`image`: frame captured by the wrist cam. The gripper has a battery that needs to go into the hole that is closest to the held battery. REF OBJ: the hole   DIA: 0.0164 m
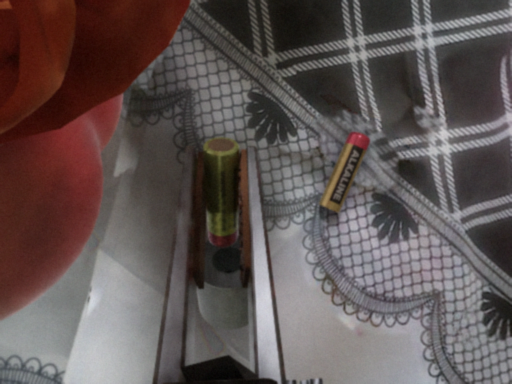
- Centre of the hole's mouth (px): [228, 259]
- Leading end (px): [223, 240]
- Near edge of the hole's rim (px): [229, 272]
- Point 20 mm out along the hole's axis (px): [227, 230]
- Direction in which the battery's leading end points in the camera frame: [-0.04, 0.80, 0.59]
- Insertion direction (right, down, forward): [-0.02, 0.79, 0.61]
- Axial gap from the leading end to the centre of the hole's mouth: 15 mm
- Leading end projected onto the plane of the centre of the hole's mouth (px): [224, 261]
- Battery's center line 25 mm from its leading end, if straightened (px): [220, 198]
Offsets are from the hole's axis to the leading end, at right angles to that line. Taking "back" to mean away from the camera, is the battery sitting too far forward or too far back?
too far forward
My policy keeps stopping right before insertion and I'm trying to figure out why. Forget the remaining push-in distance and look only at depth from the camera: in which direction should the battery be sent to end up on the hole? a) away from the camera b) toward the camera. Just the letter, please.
a
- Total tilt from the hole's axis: 2 deg
